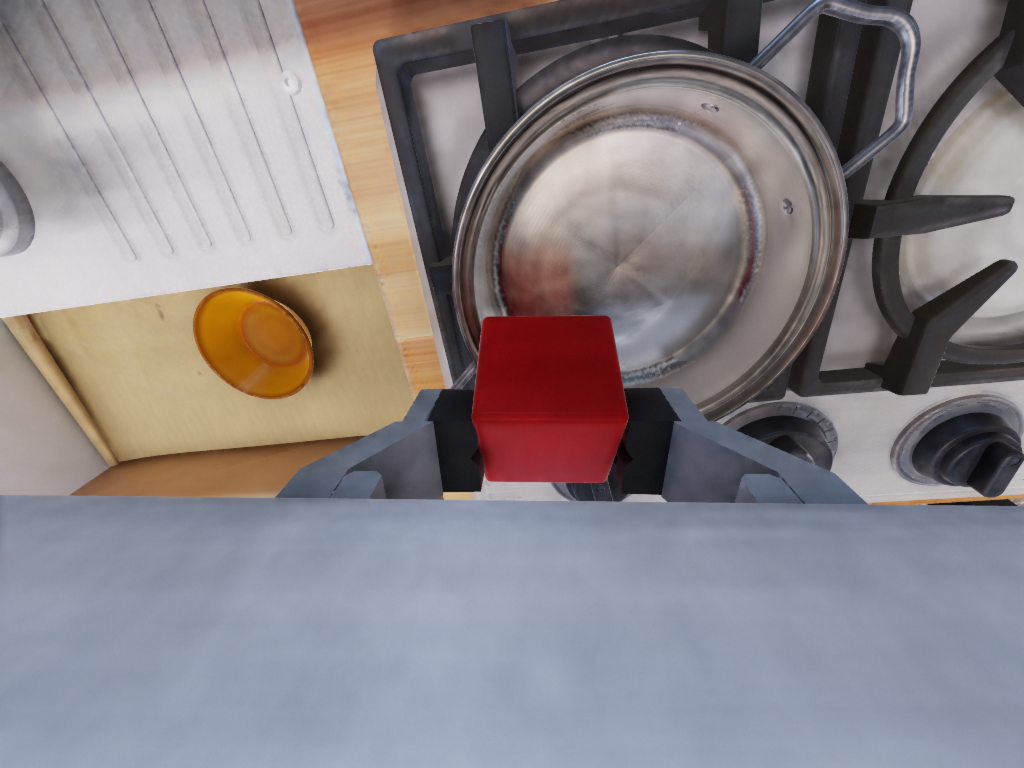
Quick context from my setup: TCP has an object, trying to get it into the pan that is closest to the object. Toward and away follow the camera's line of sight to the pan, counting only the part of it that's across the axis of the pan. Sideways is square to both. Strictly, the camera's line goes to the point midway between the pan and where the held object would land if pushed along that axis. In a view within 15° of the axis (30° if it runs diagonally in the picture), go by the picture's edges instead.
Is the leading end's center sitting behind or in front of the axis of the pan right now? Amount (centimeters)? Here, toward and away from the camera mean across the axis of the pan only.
Behind, 0.35 cm
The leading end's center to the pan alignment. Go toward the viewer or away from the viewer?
Toward
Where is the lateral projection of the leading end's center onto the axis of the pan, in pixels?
(648, 302)
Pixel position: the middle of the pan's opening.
(638, 291)
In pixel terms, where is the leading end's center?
(544, 355)
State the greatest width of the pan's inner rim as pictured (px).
408 px
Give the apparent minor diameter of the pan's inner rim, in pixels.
351 px
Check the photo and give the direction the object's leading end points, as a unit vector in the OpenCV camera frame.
[0.03, -0.79, 0.61]
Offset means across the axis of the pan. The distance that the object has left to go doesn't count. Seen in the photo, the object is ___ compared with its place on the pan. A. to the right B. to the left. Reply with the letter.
B
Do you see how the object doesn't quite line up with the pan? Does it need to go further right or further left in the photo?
It needs to go further right.
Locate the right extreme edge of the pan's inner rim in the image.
(841, 211)
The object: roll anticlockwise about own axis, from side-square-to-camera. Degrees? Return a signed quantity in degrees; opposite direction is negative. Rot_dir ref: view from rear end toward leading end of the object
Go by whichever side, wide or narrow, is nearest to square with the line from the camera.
-2
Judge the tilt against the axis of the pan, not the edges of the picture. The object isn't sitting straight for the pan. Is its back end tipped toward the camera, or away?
Away
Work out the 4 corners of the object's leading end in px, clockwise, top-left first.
(481, 313), (611, 311), (595, 389), (492, 390)
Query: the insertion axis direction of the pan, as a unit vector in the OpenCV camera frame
[0.06, -0.47, 0.88]
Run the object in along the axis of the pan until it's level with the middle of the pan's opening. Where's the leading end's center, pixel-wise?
(544, 340)
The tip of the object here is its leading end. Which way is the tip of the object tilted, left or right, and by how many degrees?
Right, 8 degrees
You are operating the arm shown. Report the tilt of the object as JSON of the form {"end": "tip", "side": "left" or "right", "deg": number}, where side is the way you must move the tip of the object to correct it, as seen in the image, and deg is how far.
{"end": "tip", "side": "left", "deg": 8}
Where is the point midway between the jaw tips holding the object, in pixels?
(547, 412)
